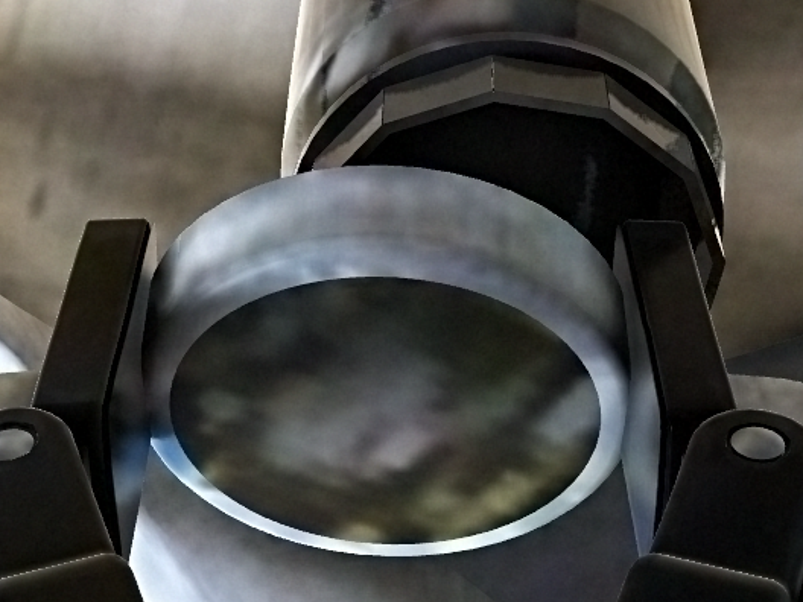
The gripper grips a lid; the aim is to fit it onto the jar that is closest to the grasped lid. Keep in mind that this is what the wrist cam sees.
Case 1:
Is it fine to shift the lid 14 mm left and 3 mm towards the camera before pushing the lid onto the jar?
No. That move goes the wrong way. Tilt the lid's rear end 12.4° towards the camera, pivoting on its leading end. Move the lid 14 mm right and 3 mm towards the camera. Then slide it straight on.
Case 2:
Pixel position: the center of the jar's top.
[507, 276]
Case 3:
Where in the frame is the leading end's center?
[386, 334]
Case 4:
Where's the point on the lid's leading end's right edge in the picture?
[633, 336]
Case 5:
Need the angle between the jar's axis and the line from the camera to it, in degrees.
36.0°
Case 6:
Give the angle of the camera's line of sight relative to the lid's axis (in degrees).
50.2°
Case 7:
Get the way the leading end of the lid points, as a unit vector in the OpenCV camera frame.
[0.04, -0.69, 0.72]
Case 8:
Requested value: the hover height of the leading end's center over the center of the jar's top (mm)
6 mm
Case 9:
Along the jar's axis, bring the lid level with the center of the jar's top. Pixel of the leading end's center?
[388, 299]
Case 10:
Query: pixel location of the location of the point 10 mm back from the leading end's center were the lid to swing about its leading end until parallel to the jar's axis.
[383, 392]
